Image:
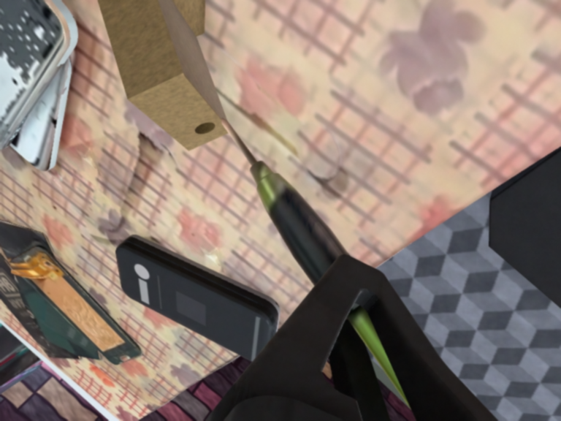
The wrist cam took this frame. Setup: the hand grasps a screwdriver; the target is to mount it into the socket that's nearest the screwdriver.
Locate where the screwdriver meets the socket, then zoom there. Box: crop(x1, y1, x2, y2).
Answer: crop(140, 60, 280, 200)
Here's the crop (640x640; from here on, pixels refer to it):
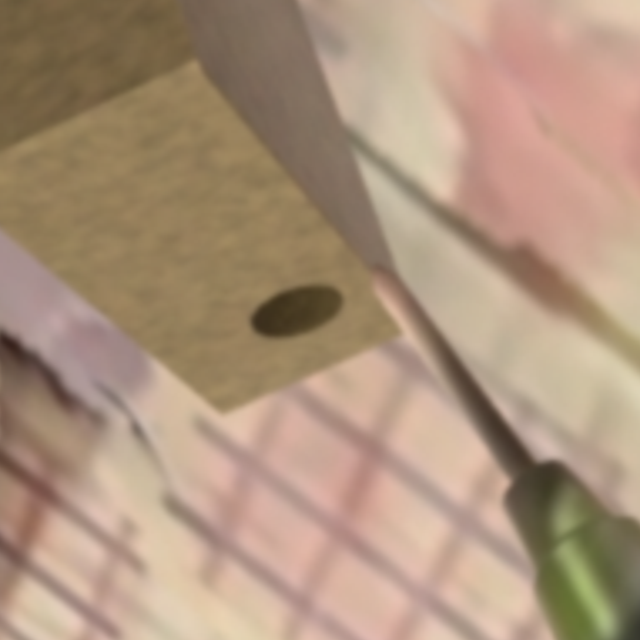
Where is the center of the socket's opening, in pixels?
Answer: [297, 311]
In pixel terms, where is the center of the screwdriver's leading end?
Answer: [375, 267]
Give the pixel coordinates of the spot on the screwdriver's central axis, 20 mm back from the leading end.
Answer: [492, 429]
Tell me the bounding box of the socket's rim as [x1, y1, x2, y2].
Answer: [250, 285, 343, 337]
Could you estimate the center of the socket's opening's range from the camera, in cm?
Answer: 18.5 cm
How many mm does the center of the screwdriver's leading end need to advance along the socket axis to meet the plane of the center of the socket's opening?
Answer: 2.0 mm
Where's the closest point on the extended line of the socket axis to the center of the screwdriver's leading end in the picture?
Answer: [304, 331]
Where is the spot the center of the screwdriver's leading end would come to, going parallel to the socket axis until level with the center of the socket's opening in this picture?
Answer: [367, 247]
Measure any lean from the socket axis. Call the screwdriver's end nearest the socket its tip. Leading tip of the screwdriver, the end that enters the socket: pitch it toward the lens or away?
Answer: Toward the lens
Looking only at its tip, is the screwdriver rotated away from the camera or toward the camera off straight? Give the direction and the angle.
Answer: Away from the camera, 13.6°
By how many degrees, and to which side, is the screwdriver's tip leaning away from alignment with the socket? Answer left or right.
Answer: 11.8 degrees, left
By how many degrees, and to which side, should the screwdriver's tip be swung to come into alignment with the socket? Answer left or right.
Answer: 11.8 degrees, right
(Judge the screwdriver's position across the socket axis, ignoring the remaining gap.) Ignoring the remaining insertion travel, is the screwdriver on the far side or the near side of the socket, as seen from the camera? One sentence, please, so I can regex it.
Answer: It is on the near side.
